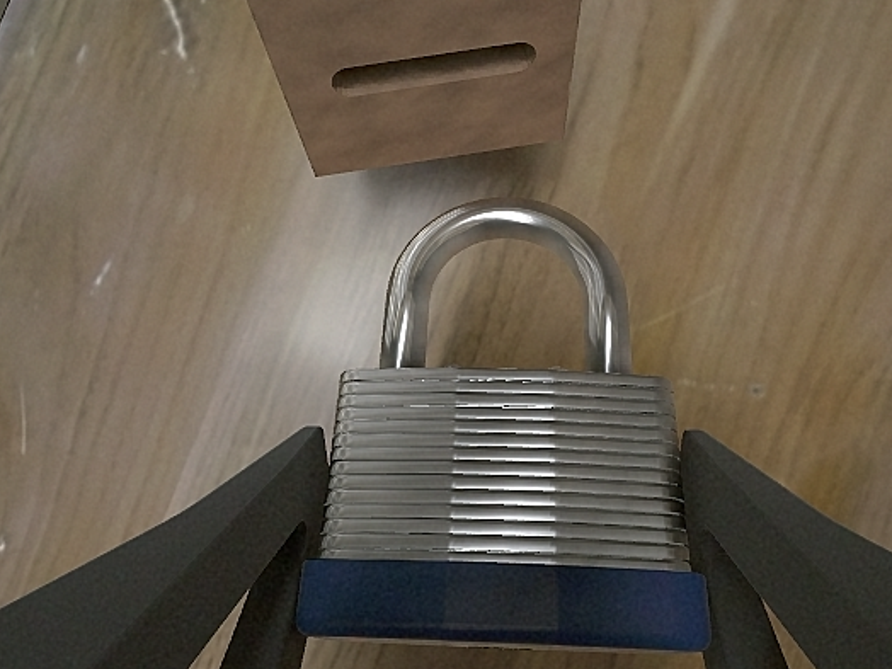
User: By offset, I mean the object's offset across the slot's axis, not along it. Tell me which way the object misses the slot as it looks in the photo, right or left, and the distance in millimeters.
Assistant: Right, 9.1 millimeters

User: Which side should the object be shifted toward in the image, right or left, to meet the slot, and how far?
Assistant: Left, 9.1 mm

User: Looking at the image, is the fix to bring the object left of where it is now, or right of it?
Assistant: The fix is to bring it left.

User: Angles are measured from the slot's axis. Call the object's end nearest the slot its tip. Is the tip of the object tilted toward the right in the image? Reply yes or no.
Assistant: yes

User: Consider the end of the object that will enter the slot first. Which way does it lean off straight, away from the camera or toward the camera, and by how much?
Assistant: Away from the camera, 2°
